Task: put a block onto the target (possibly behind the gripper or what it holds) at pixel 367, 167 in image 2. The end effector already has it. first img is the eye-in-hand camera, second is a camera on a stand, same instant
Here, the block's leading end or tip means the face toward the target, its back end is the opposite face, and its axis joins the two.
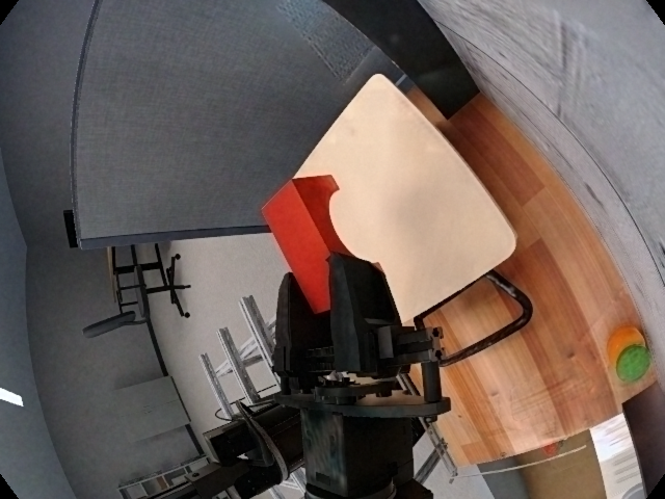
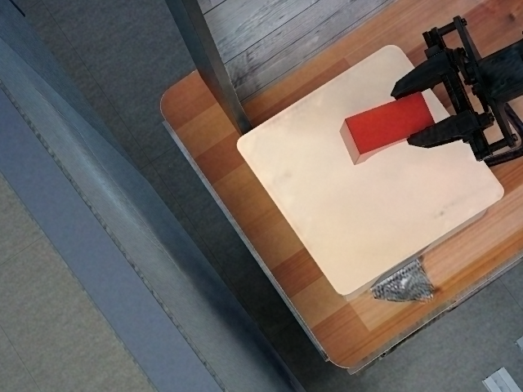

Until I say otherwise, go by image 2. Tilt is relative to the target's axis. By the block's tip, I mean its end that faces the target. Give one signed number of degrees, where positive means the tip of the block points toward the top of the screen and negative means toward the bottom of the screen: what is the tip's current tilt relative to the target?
-3.4
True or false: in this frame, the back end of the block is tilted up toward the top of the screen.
True
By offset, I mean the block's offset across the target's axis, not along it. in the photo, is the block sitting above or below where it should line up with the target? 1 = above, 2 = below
1
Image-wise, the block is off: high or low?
High
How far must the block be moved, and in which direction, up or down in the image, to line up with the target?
14.9 mm down
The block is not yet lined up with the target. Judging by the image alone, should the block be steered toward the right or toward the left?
Toward the left
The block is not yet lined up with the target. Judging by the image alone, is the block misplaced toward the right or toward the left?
Toward the right
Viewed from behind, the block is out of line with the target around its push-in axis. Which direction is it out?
Clockwise
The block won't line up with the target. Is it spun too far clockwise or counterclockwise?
It's spun 9.9° too far clockwise.
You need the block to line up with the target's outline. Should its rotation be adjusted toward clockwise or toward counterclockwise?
It should be adjusted toward counterclockwise.
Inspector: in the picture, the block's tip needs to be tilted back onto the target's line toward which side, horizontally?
Right
